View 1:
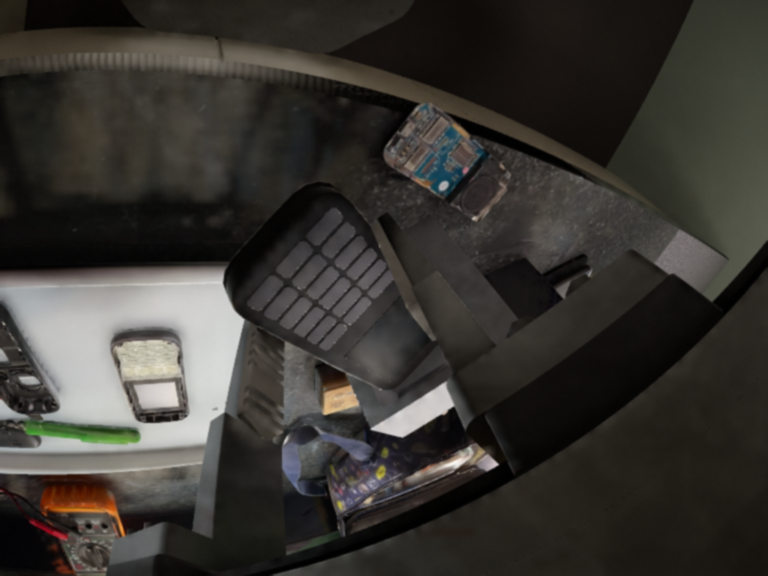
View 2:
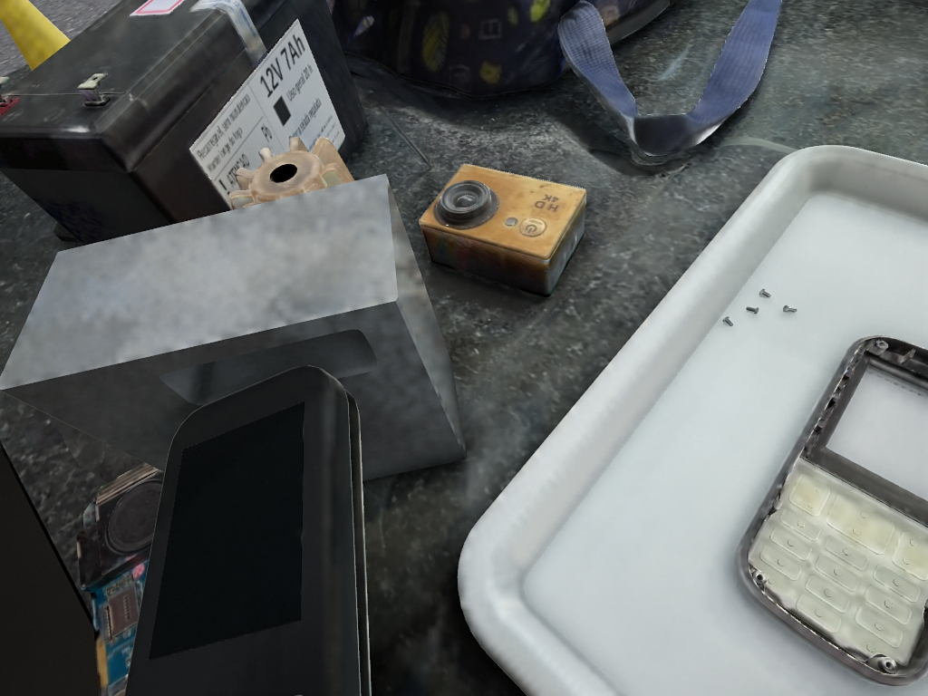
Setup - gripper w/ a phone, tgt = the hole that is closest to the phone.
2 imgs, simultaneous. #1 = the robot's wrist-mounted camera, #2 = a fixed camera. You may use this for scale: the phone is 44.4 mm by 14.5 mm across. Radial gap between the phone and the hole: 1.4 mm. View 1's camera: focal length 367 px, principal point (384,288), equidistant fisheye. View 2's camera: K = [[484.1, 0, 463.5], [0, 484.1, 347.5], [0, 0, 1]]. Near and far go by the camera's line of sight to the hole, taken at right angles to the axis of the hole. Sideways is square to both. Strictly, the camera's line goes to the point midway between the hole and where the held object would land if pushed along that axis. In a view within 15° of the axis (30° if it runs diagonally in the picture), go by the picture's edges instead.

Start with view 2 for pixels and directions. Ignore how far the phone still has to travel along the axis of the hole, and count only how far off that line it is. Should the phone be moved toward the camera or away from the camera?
toward the camera
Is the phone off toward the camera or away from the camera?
away from the camera
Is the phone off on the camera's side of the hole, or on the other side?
the other side
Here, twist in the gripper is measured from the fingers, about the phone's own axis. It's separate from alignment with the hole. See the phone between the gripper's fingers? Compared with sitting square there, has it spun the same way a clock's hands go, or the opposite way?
It has spun the opposite way to a clock's hands, by 16°.
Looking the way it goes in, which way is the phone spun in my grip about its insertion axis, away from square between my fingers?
Counterclockwise
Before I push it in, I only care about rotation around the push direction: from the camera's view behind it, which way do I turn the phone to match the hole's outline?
Clockwise
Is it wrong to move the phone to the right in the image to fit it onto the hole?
No
